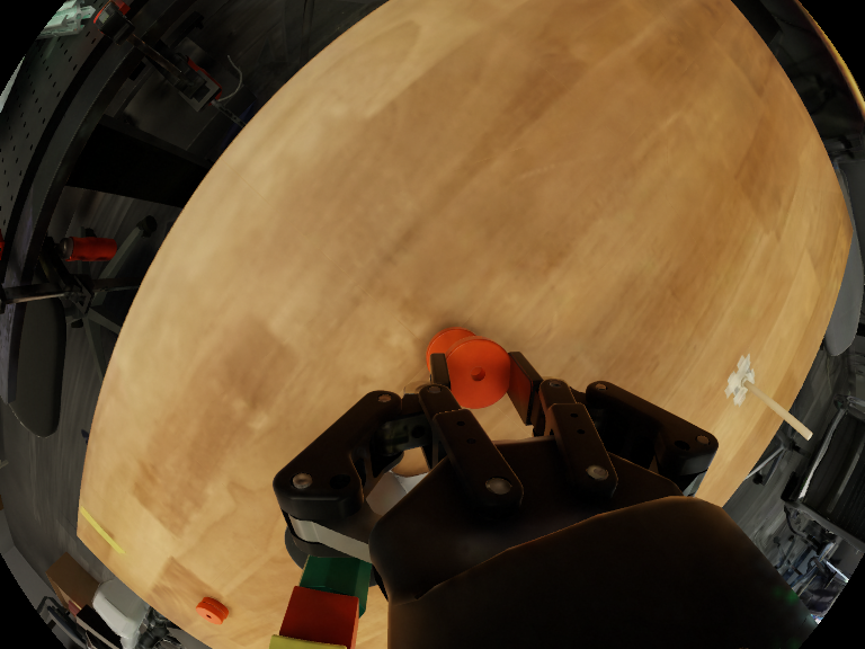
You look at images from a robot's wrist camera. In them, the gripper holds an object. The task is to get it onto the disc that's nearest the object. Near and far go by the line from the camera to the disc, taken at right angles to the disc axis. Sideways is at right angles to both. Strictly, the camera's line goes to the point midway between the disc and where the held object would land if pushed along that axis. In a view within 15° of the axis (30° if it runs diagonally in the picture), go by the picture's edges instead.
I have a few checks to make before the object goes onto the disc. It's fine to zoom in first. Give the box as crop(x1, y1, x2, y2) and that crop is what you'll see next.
crop(380, 290, 530, 440)
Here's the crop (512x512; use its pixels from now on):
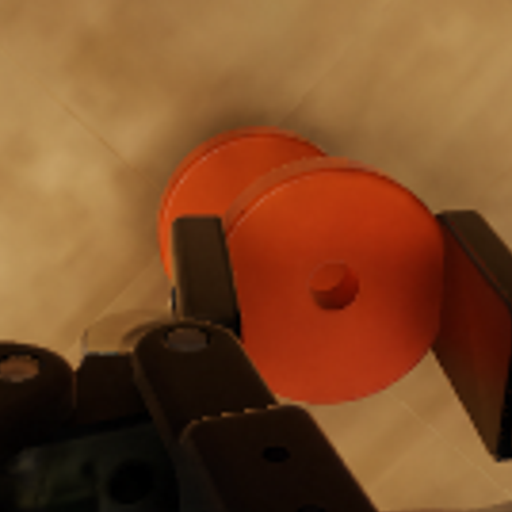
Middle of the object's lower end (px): (322, 271)
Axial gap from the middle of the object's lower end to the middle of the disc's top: 26 mm
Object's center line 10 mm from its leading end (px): (334, 290)
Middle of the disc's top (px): (262, 236)
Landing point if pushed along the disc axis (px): (297, 229)
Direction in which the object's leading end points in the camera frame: [-0.05, -0.15, 0.99]
